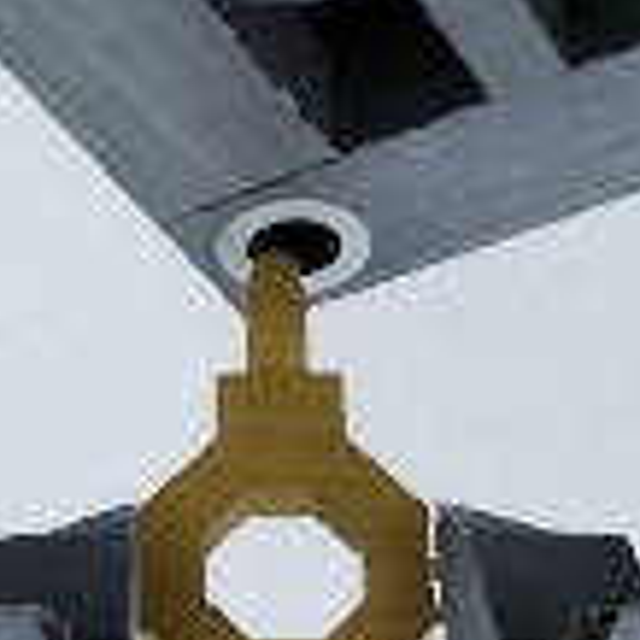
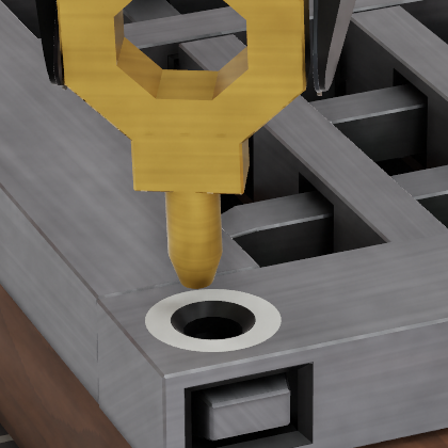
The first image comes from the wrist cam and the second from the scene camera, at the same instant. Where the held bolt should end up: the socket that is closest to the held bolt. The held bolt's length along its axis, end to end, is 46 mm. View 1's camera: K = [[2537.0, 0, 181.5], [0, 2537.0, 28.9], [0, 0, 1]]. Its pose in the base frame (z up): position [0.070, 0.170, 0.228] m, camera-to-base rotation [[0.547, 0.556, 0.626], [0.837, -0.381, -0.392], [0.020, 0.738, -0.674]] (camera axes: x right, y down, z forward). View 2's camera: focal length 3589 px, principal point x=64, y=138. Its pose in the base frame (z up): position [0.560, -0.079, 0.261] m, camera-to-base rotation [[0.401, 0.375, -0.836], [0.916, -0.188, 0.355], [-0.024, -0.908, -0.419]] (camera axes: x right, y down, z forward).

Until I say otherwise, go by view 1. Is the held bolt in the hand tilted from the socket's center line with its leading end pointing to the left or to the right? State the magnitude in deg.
1 deg right
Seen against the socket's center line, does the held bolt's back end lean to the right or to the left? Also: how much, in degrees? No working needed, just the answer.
1 deg left
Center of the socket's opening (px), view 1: x=294, y=248
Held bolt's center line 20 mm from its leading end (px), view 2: x=189, y=128
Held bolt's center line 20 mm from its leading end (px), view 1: x=280, y=448
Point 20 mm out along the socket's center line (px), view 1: x=304, y=419
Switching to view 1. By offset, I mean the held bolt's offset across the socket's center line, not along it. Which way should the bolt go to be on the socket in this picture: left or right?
right
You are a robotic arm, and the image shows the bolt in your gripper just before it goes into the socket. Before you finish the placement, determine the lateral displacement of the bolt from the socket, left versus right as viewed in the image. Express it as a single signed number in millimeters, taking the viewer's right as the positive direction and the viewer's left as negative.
-2.0 mm
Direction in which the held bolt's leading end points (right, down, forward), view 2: [0.06, 0.84, 0.53]
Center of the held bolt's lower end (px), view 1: x=274, y=258
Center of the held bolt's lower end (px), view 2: x=196, y=281
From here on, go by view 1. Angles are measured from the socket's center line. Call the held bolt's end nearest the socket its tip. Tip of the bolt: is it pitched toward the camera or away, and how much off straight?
Toward, 8°
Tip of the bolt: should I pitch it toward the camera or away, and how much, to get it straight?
Away, 8°
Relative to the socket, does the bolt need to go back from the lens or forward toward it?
Back from the lens, 2.8 mm.
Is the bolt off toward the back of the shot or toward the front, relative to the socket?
Toward the front
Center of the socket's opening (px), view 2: x=213, y=320
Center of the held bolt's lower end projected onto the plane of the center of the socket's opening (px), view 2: x=197, y=307
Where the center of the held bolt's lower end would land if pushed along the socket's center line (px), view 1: x=272, y=231
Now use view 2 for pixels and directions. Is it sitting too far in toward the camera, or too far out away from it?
Too far out away from it
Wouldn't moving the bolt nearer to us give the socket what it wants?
Yes
